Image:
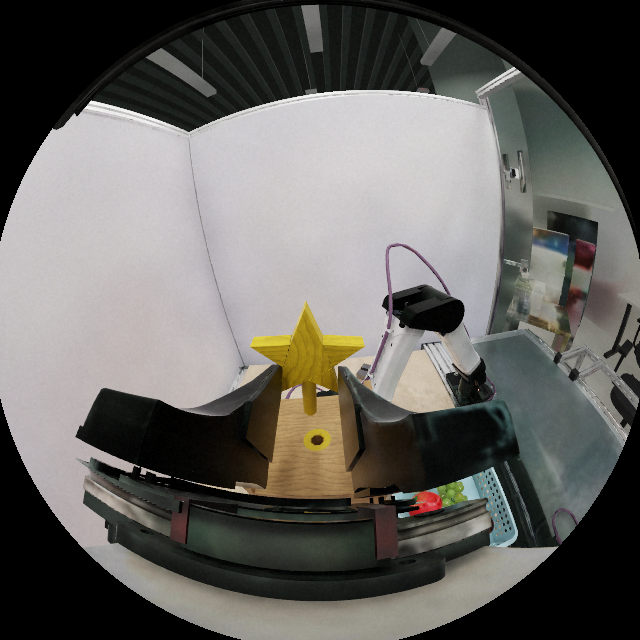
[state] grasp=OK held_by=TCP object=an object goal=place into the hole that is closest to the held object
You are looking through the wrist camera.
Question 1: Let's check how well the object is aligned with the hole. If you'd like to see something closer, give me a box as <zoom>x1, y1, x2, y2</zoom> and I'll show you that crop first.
<zoom>260, 360, 360, 460</zoom>
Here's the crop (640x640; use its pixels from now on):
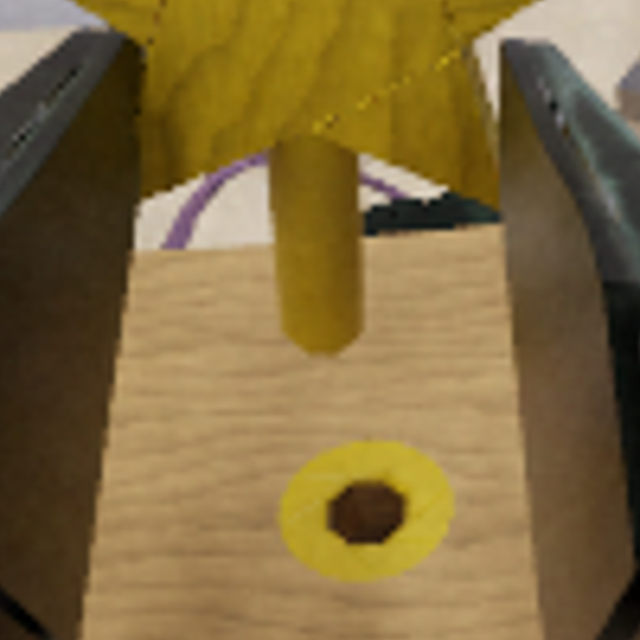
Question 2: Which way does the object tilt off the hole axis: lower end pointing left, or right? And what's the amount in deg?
left, 6.8 degrees
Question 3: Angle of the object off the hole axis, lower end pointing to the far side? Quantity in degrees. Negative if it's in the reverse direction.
4.9
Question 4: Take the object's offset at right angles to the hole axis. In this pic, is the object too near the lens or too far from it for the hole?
Too far
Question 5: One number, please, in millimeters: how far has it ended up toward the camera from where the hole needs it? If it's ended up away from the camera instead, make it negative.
-4.4 mm
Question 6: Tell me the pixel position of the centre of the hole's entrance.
[365, 508]
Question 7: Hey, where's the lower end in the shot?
[323, 332]
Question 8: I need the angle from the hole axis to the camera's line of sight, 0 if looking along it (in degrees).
34.5 degrees
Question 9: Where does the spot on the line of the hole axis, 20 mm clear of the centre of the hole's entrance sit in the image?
[341, 425]
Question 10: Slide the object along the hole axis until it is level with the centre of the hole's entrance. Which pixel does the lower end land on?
[364, 482]
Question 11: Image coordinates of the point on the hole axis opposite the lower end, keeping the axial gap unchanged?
[323, 359]
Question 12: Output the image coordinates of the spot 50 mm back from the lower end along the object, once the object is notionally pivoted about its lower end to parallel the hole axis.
[242, 15]
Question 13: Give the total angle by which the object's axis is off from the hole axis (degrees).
8.4 degrees
